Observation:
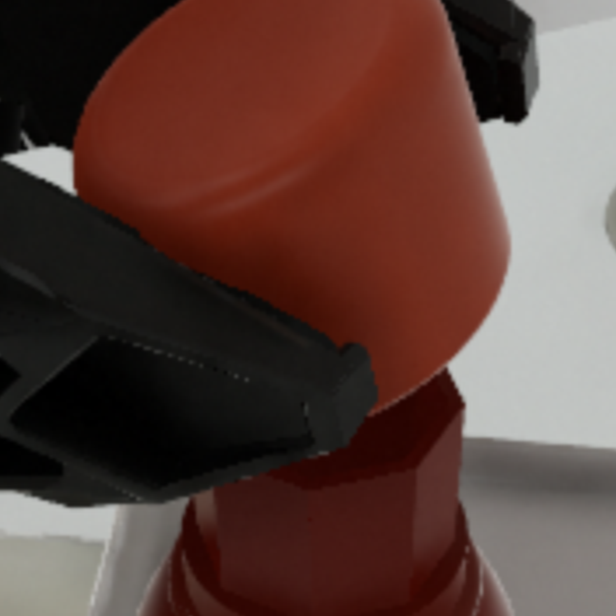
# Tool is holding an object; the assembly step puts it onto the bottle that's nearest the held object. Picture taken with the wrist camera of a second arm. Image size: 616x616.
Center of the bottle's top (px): (325, 394)
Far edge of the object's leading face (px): (336, 190)
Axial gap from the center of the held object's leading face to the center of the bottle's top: 7.7 mm
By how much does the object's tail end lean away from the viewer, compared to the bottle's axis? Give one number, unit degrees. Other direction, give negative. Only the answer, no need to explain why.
-2
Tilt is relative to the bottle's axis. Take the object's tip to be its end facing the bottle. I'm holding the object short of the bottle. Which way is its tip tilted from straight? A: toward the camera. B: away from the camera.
B
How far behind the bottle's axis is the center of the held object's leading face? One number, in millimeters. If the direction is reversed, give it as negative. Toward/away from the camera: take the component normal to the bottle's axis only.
1.4
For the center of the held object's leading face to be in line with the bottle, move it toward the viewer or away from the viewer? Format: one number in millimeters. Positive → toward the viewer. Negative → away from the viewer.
1.4
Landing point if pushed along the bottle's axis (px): (338, 384)
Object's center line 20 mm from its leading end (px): (241, 70)
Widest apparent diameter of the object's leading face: 368 px
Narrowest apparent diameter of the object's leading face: 219 px
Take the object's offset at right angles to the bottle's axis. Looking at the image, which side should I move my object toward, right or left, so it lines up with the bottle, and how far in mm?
Left, 1.2 mm
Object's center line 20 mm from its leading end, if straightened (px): (338, 48)
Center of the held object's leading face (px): (338, 303)
